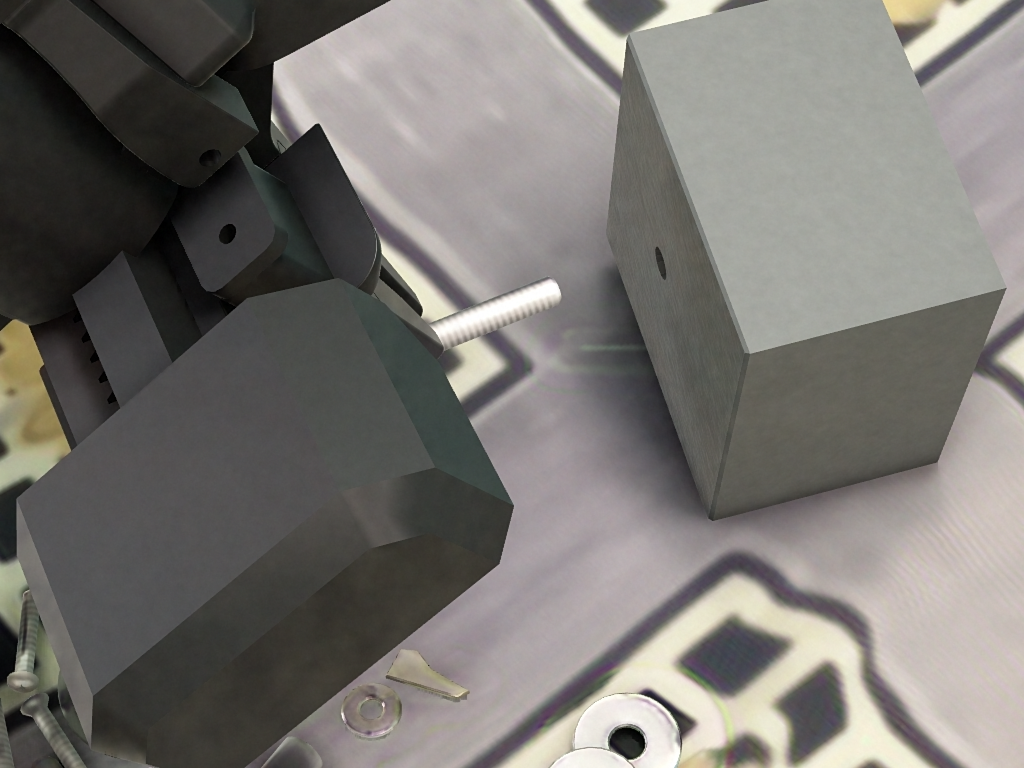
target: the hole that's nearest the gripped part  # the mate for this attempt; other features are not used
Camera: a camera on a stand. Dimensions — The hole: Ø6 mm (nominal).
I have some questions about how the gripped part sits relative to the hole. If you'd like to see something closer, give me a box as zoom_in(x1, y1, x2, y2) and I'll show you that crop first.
zoom_in(350, 90, 730, 470)
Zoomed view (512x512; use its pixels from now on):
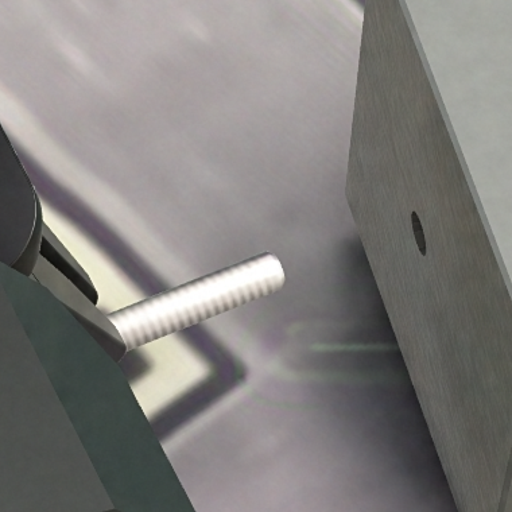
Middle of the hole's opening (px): (418, 233)
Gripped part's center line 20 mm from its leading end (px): (138, 324)
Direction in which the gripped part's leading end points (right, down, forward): [0.91, -0.37, 0.17]
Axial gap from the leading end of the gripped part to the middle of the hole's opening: 18.5 mm
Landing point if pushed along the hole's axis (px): (413, 234)
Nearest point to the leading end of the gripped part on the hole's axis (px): (283, 267)
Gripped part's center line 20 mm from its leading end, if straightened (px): (131, 304)
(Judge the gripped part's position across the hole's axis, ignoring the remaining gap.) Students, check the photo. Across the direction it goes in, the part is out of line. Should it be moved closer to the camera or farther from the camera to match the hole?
Closer
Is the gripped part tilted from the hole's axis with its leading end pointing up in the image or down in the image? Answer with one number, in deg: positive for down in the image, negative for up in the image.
-8
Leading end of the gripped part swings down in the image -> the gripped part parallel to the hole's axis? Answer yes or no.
Yes
